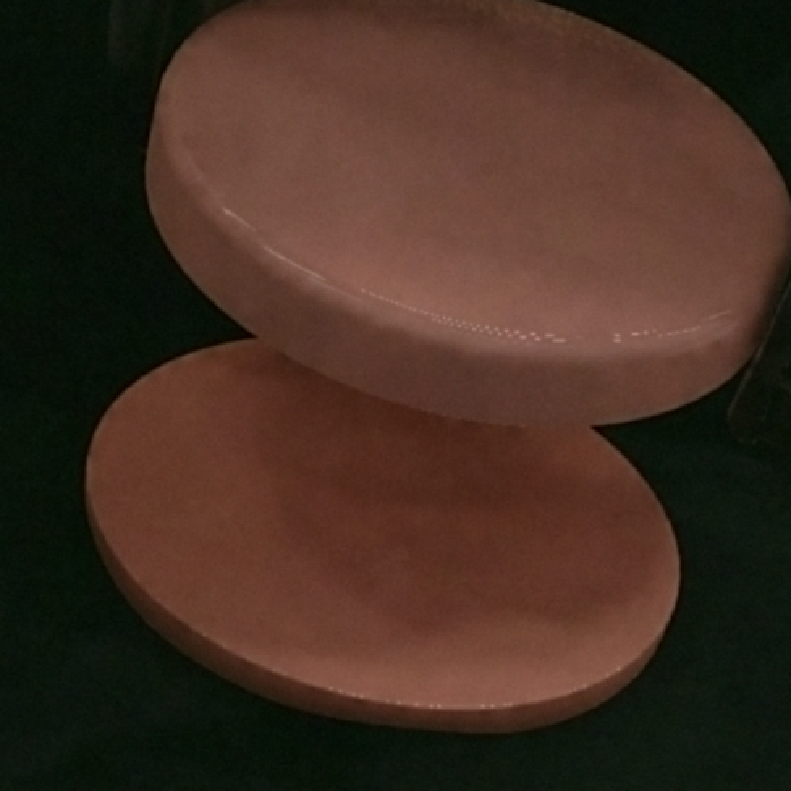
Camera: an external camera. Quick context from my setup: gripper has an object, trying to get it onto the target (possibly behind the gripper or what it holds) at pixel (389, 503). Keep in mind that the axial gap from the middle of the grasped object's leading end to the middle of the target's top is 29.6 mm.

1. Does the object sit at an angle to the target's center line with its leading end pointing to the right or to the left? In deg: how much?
0.8 deg left
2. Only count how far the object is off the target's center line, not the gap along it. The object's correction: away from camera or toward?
Toward the camera.
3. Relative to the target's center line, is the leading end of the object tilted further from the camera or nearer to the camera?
further
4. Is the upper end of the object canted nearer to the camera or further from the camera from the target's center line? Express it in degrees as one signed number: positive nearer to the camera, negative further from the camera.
4.8
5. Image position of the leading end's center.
[464, 219]
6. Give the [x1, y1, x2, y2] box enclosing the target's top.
[83, 333, 681, 708]
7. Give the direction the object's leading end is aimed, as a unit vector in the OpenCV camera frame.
[-0.23, 0.76, 0.61]
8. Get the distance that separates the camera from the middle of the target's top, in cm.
23.3 cm
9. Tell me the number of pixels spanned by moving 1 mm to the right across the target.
10.6
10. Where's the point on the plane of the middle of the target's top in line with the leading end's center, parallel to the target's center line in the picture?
[395, 484]
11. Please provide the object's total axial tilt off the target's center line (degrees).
4.8
